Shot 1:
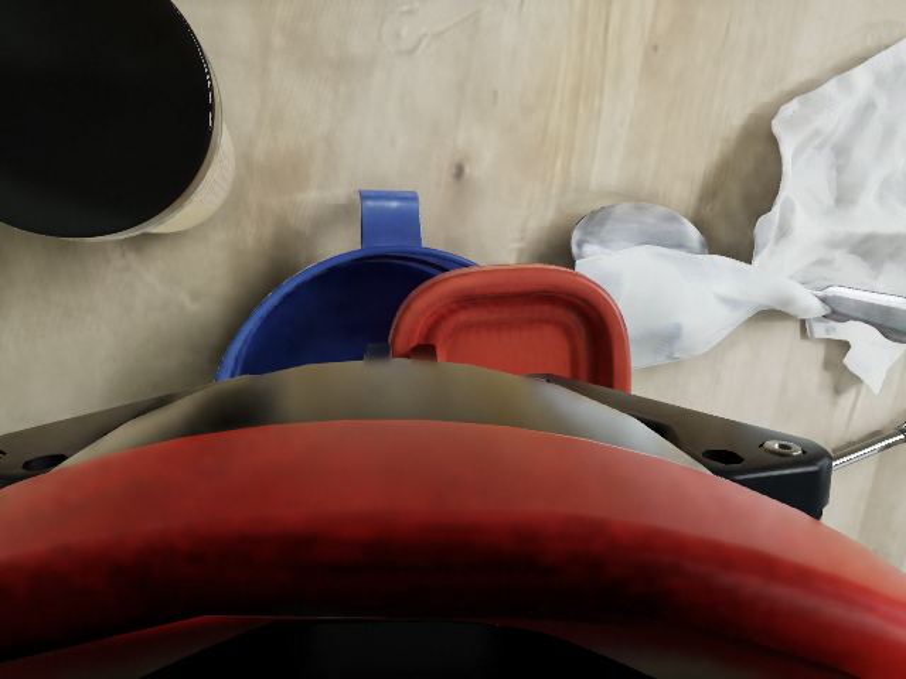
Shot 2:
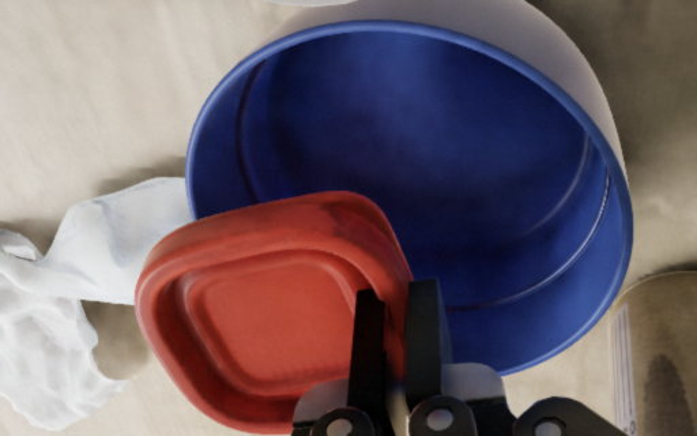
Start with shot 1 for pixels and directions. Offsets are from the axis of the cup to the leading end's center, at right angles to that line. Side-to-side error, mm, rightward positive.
27 mm
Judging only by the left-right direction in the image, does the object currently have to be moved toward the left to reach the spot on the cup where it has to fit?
Yes
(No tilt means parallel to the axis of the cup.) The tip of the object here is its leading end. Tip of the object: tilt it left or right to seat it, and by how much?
Left by 11°
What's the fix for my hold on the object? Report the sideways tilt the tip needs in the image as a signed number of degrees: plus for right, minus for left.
-11°
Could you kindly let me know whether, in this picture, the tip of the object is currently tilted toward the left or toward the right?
The tip is tilted toward the right.
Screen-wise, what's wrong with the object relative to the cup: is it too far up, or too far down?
It's too far up on the screen.
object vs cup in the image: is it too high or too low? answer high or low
high
